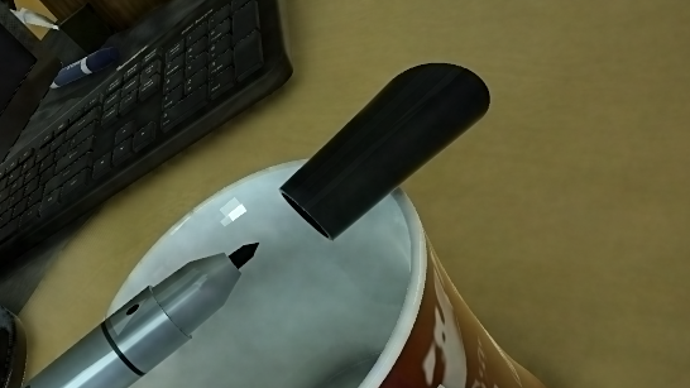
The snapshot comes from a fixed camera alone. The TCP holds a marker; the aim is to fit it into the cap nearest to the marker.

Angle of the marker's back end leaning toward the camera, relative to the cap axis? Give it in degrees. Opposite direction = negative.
1
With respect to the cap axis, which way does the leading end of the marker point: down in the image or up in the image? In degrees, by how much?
5° down
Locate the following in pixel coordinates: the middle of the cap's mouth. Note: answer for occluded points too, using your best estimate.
(305, 215)
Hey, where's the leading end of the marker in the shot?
(259, 242)
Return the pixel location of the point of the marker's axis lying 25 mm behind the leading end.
(167, 314)
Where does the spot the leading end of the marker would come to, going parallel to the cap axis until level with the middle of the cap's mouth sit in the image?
(298, 205)
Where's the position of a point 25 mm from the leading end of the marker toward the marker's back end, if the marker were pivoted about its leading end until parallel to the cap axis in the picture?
(174, 322)
